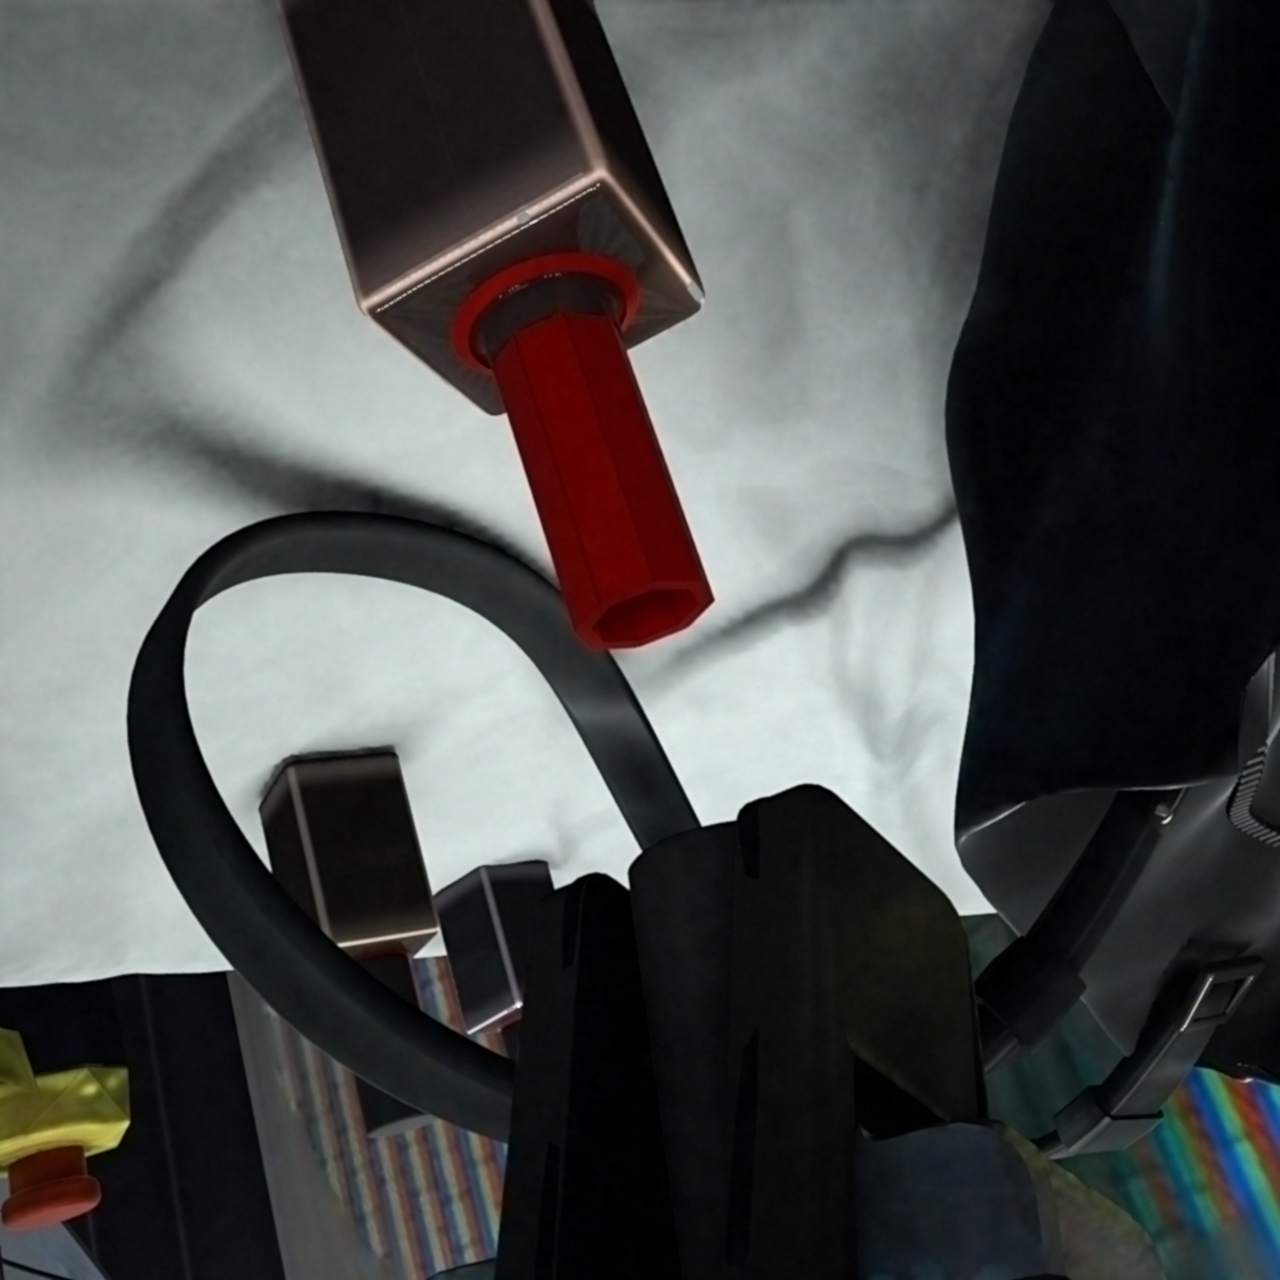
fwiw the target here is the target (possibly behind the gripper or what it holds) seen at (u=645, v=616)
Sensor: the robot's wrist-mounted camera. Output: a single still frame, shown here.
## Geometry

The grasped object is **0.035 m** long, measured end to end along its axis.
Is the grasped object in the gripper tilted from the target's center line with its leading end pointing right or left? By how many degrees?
right, 8°
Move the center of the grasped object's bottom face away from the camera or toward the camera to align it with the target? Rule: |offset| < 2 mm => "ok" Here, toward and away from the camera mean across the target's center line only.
ok
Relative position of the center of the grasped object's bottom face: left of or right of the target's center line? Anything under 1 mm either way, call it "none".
none
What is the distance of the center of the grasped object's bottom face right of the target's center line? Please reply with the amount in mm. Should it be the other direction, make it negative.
0.4
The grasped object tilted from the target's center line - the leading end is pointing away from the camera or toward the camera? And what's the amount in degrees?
away, 5°
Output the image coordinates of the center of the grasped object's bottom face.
(730, 856)
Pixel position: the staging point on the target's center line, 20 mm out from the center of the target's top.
(716, 829)
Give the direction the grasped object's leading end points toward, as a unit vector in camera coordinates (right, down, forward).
[-0.13, -0.87, 0.47]
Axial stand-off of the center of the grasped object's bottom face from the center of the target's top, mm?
22.7 mm
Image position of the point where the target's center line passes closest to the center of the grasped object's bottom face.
(726, 860)
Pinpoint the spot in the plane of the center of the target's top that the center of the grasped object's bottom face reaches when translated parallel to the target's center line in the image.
(648, 612)
